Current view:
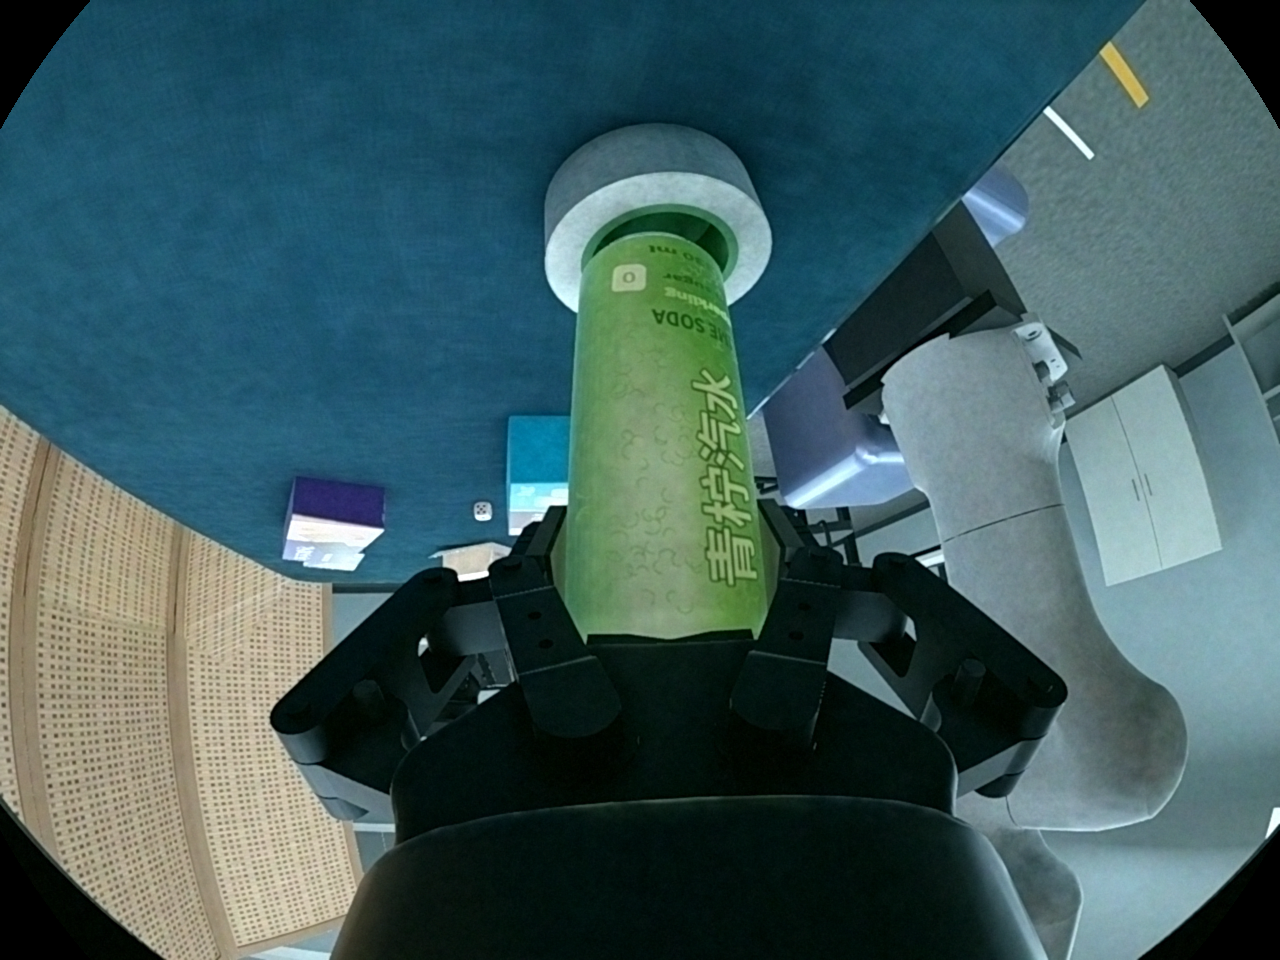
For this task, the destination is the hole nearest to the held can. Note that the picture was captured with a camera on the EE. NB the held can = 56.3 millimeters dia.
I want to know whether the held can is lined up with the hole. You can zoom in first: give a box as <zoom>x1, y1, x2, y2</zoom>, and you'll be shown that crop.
<zoom>350, 0, 1050, 700</zoom>
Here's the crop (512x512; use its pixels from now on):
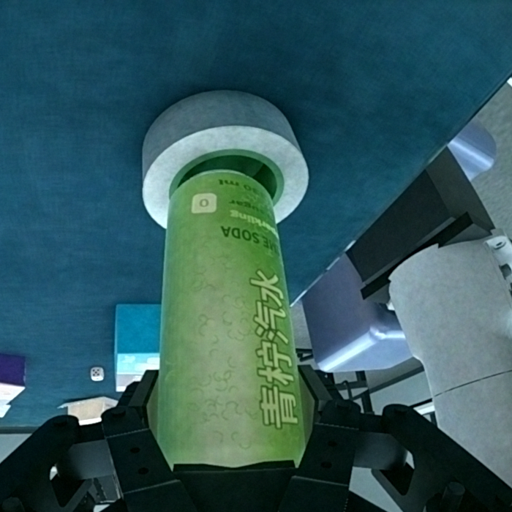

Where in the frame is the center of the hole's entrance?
(227, 192)

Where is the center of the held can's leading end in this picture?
(220, 203)

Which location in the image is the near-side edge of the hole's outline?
(220, 155)

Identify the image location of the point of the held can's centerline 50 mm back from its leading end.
(223, 276)

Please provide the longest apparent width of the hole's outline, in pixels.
102 px

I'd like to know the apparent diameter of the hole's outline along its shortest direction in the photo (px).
67 px

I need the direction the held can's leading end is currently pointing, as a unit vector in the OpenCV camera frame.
[-0.02, -0.91, 0.41]

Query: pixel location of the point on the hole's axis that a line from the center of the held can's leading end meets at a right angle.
(229, 205)

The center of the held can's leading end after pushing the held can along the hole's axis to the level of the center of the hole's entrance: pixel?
(217, 190)

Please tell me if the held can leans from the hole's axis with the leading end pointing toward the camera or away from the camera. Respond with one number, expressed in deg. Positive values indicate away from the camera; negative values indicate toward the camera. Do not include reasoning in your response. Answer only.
6

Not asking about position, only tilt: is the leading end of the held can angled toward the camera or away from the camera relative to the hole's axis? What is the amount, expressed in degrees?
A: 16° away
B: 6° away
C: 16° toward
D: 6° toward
B

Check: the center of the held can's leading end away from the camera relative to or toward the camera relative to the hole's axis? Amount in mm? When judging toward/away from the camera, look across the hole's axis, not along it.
toward, 2.9 mm

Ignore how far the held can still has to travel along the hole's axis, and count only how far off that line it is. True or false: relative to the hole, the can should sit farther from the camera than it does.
True
